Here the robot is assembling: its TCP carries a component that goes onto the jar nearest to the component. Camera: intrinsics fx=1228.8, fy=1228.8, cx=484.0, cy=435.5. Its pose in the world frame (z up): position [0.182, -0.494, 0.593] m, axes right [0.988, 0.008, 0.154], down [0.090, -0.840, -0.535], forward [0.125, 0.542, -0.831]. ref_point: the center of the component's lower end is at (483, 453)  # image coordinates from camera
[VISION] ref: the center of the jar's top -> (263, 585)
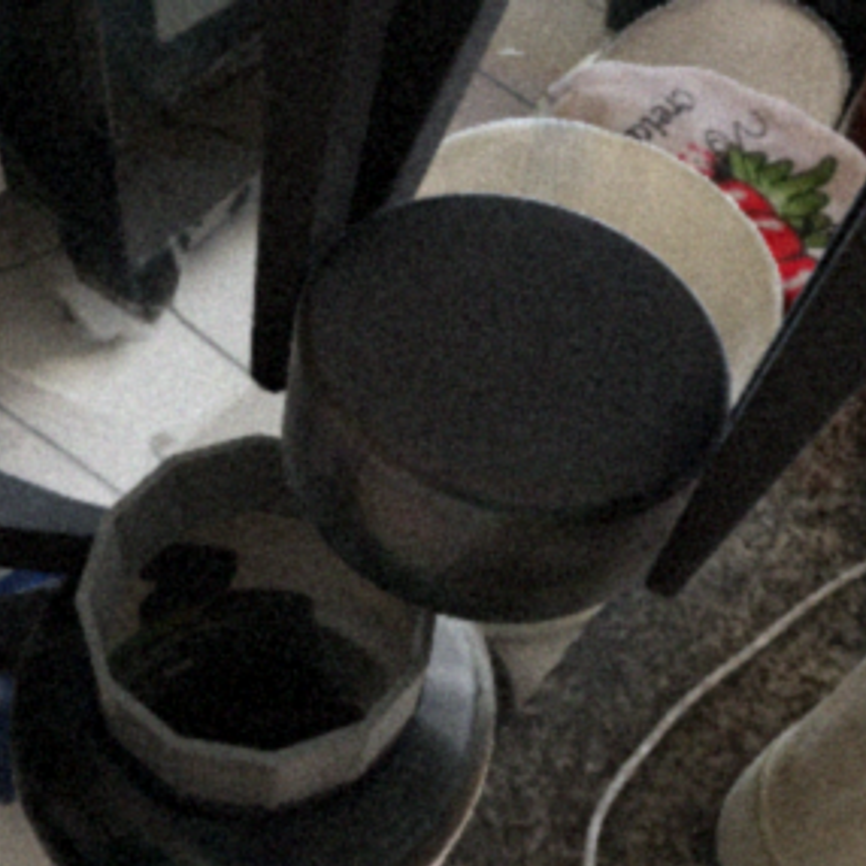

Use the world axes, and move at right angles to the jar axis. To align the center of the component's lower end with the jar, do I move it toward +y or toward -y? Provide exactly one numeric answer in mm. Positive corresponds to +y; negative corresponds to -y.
-14.3

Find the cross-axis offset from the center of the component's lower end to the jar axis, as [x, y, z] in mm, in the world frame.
[-23.7, -14.3, 0.0]

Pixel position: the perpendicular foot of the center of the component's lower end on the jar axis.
(263, 547)

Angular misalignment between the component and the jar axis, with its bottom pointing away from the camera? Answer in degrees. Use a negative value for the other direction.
-7

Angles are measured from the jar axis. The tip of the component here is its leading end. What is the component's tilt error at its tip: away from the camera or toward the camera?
The tip is off by 7° toward the camera.

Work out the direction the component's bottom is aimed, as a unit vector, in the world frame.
[-0.04, -0.12, -0.99]

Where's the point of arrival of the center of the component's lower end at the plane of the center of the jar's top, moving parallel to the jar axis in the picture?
(471, 493)

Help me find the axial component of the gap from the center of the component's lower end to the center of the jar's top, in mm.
9.4

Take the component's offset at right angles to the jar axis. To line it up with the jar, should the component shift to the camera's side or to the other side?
the camera's side

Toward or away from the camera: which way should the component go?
Toward the camera

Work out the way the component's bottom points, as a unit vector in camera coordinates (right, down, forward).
[-0.19, 0.63, 0.75]

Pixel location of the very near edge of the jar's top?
(225, 761)

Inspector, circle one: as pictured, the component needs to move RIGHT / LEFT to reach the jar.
Left

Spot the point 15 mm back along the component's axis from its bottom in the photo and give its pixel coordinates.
(509, 367)

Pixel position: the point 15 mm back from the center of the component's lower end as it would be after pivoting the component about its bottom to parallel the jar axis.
(504, 379)

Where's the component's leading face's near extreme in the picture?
(466, 627)
